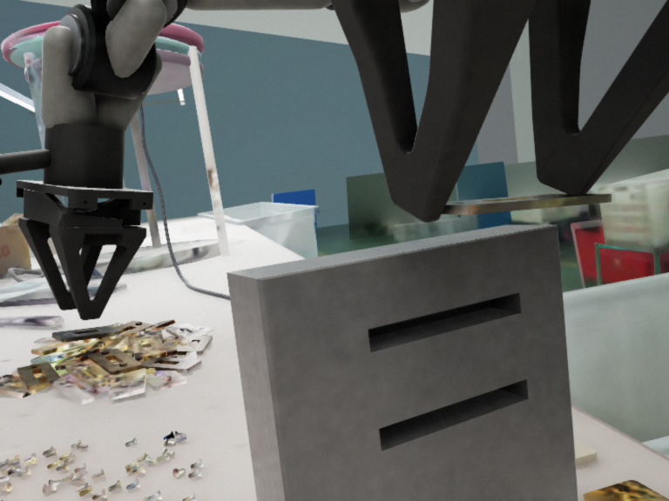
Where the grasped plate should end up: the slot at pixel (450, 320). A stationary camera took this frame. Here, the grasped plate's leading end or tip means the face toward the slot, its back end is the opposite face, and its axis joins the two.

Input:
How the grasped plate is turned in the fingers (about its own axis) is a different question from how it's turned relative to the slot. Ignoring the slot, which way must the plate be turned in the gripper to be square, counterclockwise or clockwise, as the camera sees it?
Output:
It must be turned counterclockwise in the gripper.

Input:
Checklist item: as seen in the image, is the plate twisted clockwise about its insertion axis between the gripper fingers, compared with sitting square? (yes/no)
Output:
Yes

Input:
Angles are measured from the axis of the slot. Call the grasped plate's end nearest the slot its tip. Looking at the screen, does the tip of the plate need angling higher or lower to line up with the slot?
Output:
Lower

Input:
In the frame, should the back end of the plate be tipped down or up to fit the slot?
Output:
up

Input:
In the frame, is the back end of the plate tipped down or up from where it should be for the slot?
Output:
down

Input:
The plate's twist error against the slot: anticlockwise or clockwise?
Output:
The twist error is clockwise.

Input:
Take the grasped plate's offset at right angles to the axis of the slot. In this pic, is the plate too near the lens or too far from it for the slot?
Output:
Too far

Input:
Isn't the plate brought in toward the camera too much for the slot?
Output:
No

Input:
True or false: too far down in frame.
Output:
False
